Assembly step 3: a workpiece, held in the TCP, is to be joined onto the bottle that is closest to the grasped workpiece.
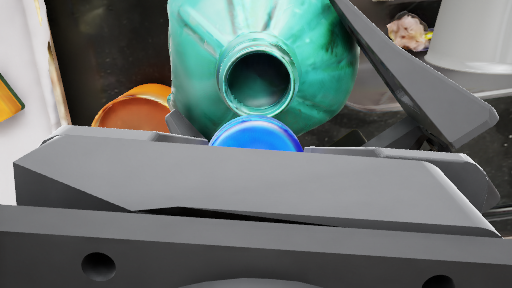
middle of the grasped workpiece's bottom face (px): (254, 163)
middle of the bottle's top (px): (259, 85)
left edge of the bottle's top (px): (222, 87)
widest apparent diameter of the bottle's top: 74 px
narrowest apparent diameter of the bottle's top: 72 px
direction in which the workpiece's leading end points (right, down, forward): [-0.03, -0.05, 1.00]

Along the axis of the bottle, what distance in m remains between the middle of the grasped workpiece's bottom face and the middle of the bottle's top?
Hard to tell from nearly end-on: probably 0.0040 to 0.0220 m. A look from the side would settle it.
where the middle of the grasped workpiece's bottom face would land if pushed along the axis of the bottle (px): (254, 147)

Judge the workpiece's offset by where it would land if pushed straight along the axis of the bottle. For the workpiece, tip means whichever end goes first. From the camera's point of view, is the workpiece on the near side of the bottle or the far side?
The far side.

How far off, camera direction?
24.4 mm too far from the camera.

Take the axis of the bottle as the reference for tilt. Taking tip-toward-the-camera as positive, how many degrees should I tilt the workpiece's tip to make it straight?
17 degrees

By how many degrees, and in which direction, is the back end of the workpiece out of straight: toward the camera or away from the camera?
17°, toward the camera

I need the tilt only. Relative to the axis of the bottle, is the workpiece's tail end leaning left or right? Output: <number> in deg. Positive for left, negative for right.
-2

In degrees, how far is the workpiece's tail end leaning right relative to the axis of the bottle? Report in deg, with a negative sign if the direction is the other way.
2
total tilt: 17°
